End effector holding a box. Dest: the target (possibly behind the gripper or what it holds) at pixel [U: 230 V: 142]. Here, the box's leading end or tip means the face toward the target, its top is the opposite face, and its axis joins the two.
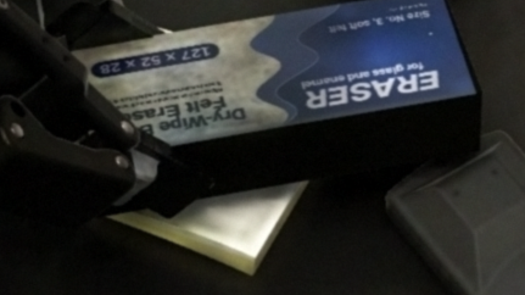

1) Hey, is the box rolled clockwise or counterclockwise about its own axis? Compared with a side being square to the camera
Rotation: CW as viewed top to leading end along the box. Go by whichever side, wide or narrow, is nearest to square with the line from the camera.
Counterclockwise

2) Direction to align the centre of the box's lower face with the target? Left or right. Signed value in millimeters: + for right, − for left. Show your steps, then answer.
Leading end at [274, 127], target at [230, 142]
Gap along the axis ≈ 8.2 mm
Pushed straight on, it lands at [272, 143]
Its miss has a component of 41.7 px right
Scale that way ≈ 3.0 px/mm
Offset = 41.7 / 3.0 = 13.9 mm
So: -13.9

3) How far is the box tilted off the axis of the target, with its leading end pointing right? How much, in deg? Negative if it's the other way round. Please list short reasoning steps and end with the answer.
Leading end at [274, 127]
20 mm back along its center line: [270, 85]
If it were straight, that would be at [277, 87]
The difference has a component of 6.9 px left
At about 3.06 px/mm, that's 6.9 / 3.06 = 2.3 mm
Its top leans asin(2.3 / 20) = 7° that way, so its leading end points right
So: 7

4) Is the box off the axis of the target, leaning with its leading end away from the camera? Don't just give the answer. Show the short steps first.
Leading end at [274, 127]
20 mm back along its center line: [270, 85]
If it were straight, that would be at [277, 87]
The difference has a component of 2.4 px away from the camera
At about 2.29 px/mm, that's 2.4 / 2.29 = 1.0 mm
Its top leans asin(1.0 / 20) = 3° that way, so its leading end points towards the camera
So: No

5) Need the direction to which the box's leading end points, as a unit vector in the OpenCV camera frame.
[0.01, 0.70, 0.72]

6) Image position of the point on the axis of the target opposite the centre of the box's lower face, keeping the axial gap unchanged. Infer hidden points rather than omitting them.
[232, 127]
